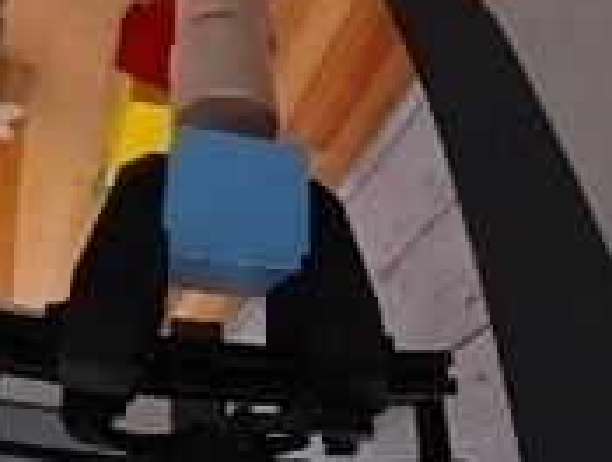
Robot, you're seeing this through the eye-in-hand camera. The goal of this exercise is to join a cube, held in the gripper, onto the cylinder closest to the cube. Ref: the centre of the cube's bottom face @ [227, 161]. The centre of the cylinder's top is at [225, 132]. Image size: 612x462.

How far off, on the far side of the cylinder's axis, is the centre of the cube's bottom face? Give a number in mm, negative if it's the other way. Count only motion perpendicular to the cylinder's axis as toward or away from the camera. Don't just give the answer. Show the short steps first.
Leading end at [227, 161], cylinder at [225, 132]
Gap along the axis ≈ 13.8 mm
Pushed straight on, it lands at [224, 118]
Its miss has a component of 14.1 px toward the camera
Scale that way ≈ 2.59 px/mm
Offset = 14.1 / 2.59 = 5.4 mm
Answer: -5.4
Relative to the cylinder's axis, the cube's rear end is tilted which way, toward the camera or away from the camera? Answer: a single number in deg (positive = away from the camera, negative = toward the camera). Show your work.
If it were straight, the cube would be seen about 52° from end-on
It's seen about 65° from end-on
Its rear end leans 65 - 52 = 13° away from the camera, so its leading end points toward the camera
Answer: +13
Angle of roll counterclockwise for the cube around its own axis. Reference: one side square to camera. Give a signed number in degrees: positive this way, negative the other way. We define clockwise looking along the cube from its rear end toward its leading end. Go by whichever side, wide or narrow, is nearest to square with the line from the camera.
-12
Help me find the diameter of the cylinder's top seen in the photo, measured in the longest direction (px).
110 px
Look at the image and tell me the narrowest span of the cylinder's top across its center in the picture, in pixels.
71 px
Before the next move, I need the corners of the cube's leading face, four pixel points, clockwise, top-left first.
[175, 123], [308, 145], [270, 192], [156, 175]
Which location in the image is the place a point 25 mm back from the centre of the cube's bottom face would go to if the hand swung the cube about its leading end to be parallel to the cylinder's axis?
[233, 254]
